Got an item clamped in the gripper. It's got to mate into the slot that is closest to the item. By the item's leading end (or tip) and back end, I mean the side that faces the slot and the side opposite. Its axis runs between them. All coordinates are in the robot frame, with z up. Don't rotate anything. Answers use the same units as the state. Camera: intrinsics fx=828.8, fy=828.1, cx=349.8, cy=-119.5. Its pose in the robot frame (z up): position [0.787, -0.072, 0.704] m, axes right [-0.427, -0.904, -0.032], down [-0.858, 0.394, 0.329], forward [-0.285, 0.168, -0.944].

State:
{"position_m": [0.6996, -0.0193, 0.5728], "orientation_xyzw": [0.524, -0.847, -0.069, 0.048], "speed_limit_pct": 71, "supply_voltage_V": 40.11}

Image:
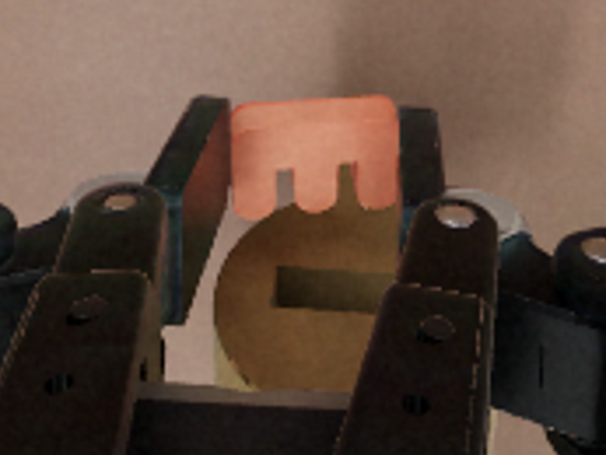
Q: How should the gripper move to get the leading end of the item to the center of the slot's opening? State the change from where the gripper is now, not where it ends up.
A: [-0.0160, -0.0030, 0.0089]
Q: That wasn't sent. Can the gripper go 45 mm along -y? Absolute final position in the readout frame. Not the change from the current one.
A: [0.6996, -0.0643, 0.5728]
